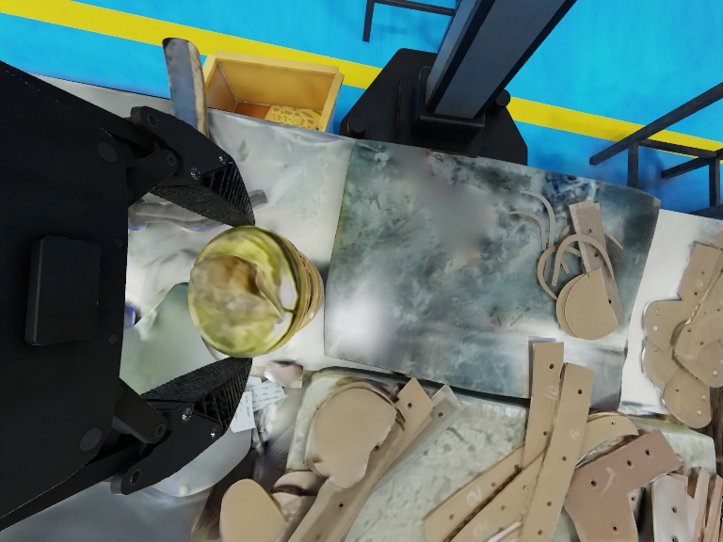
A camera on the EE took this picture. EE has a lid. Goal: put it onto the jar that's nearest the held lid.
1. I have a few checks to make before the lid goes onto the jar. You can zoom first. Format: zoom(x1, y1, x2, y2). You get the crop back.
zoom(130, 190, 340, 400)
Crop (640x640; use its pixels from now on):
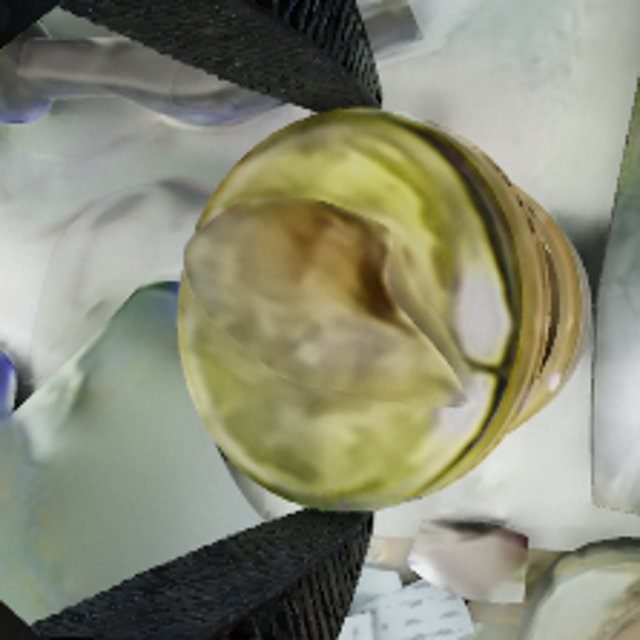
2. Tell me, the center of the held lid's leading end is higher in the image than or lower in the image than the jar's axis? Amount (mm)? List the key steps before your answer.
Leading end at [371, 306], jar at [419, 305]
Gap along the axis ≈ 44.0 mm
Pushed straight on, it lands at [419, 309]
Its miss has a component of 3.3 px down in the image
Scale that way ≈ 3.73 px/mm
Offset = 3.3 / 3.73 = 0.9 mm
Answer: 0.9 mm lower
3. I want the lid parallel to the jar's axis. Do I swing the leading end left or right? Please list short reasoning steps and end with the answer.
Leading end at [371, 306]
30 mm back along its center line: [266, 306]
If it were straight, that would be at [322, 304]
The difference has a component of 60.3 px left
At about 5.74 px/mm, that's 60.3 / 5.74 = 10.5 mm
Its rear end leans asin(10.5 / 30) = 20° that way, so its leading end points right
Answer: Left
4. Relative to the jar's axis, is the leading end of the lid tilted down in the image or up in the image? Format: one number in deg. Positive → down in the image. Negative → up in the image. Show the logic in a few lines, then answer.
Leading end at [371, 306]
30 mm back along its center line: [266, 306]
If it were straight, that would be at [322, 304]
The difference has a component of 1.5 px down in the image
At about 5.52 px/mm, that's 1.5 / 5.52 = 0.3 mm
Its rear end leans asin(0.3 / 30) = 1° that way, so its leading end points up in the image
Answer: -1
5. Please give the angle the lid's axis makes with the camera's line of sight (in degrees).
36
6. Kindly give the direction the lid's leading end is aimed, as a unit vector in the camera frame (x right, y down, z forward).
[0.25, 0.07, 0.96]
